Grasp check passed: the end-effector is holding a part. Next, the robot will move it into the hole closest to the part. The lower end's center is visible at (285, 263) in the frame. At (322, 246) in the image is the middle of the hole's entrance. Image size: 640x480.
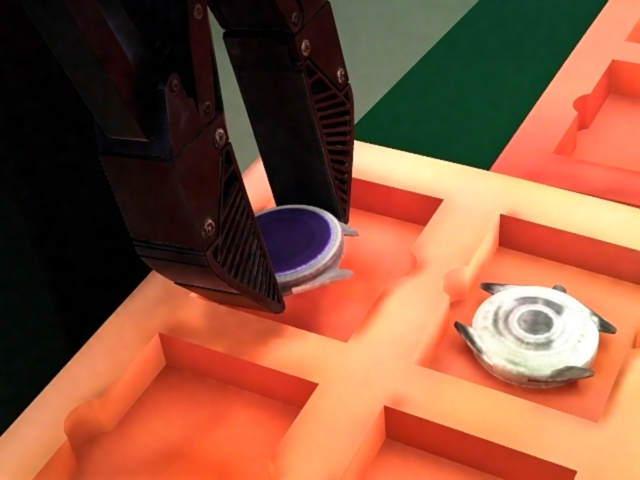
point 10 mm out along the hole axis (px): (320, 224)
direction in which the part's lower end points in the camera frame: [0.18, 0.78, 0.60]
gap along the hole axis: 11.9 mm
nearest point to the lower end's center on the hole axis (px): (320, 220)
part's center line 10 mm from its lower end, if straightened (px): (282, 241)
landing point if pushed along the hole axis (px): (289, 289)

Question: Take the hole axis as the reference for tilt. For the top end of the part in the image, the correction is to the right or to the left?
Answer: right

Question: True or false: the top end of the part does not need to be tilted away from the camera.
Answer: True

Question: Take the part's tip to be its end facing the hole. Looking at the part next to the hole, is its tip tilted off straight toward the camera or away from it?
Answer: Its tip is tilted off toward the camera.

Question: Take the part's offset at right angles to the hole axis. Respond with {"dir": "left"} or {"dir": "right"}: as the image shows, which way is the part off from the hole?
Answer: {"dir": "left"}

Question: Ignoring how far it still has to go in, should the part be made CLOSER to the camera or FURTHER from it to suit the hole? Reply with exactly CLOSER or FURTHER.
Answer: FURTHER

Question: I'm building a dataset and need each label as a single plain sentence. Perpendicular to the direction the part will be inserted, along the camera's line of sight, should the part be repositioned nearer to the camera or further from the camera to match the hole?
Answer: It should be repositioned further from the camera.
